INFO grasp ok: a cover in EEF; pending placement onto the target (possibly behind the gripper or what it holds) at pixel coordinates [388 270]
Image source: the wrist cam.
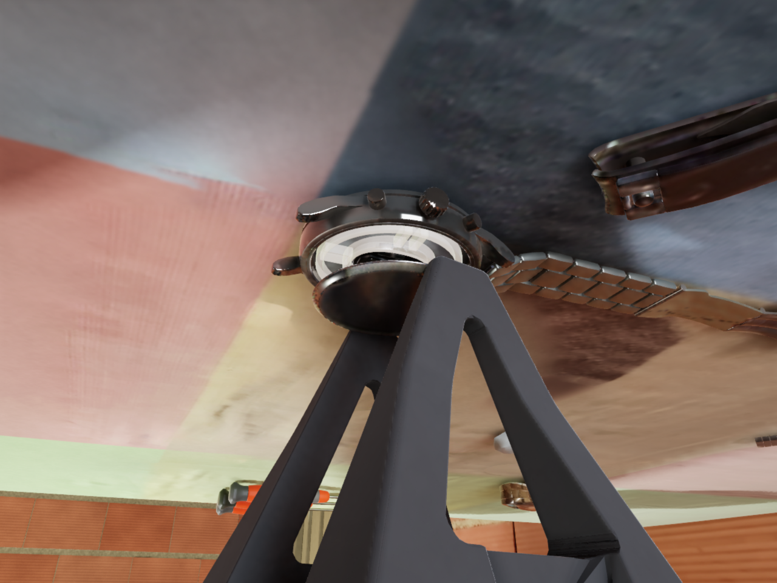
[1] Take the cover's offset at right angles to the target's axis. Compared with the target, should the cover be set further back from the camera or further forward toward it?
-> Further forward
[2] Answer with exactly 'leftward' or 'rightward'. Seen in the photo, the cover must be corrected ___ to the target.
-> leftward
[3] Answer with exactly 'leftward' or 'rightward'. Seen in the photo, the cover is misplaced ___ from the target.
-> rightward
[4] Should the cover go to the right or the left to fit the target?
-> It should go to the left.
